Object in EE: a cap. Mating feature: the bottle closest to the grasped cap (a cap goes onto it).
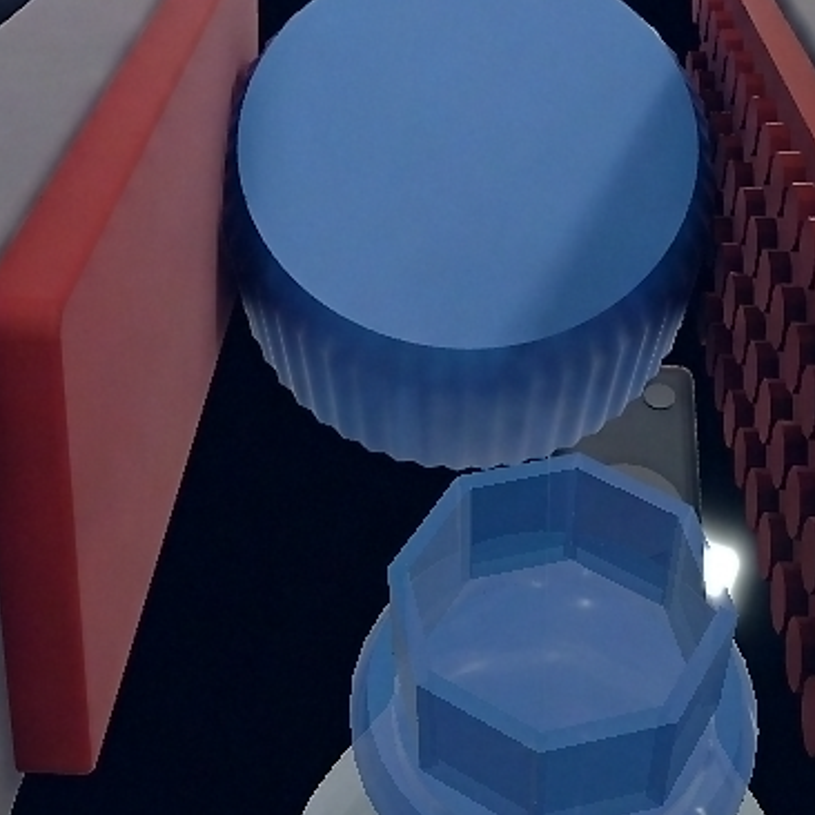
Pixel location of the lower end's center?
(464, 255)
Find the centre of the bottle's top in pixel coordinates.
(560, 591)
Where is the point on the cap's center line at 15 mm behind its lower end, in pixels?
(467, 144)
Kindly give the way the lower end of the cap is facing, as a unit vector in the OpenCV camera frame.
[0.01, 0.44, 0.90]
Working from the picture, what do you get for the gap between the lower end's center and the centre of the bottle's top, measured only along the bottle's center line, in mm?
22 mm
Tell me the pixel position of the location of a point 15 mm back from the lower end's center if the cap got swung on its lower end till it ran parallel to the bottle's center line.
(463, 82)
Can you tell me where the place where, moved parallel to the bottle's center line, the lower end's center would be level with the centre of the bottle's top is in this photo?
(465, 453)
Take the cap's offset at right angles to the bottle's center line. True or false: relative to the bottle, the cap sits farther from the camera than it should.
True
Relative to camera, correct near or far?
Near
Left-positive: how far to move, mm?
-7 mm
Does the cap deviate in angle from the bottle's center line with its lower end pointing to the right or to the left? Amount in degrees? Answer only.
Left, 2 deg
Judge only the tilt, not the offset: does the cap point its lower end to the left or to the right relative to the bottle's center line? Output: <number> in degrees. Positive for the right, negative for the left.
-2
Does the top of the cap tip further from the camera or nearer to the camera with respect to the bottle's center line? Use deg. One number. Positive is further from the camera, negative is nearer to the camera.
-19
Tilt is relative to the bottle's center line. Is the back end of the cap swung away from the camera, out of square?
No
